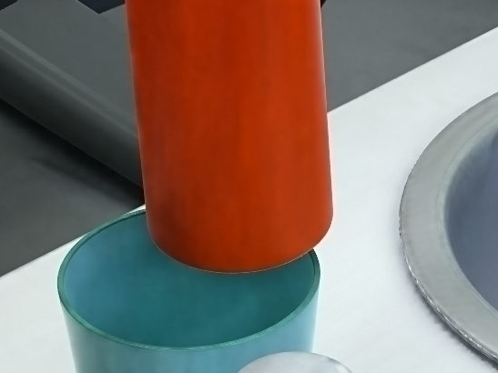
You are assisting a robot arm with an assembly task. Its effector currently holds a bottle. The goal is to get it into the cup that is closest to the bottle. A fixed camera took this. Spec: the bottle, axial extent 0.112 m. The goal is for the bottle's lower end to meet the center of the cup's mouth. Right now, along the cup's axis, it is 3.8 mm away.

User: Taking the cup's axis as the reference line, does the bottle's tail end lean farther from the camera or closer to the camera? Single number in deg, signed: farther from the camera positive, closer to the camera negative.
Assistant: -1
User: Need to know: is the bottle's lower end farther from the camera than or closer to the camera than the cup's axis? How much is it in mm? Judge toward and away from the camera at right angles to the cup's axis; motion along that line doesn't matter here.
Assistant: 10.9 mm farther
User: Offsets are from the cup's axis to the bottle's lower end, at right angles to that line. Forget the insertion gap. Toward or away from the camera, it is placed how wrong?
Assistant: Too far away from the camera
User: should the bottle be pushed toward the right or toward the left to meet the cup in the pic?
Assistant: toward the left
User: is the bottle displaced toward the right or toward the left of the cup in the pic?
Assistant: toward the right
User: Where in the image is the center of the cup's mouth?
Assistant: [188, 273]
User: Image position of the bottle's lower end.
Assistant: [240, 221]
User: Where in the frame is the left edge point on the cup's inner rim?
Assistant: [62, 279]
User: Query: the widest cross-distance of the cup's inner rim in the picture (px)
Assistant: 250
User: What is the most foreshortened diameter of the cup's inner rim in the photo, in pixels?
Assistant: 140
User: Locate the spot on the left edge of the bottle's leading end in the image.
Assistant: [147, 228]
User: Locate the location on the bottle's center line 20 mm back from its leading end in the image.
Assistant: [233, 132]
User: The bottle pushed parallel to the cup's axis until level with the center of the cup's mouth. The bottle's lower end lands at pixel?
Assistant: [241, 238]
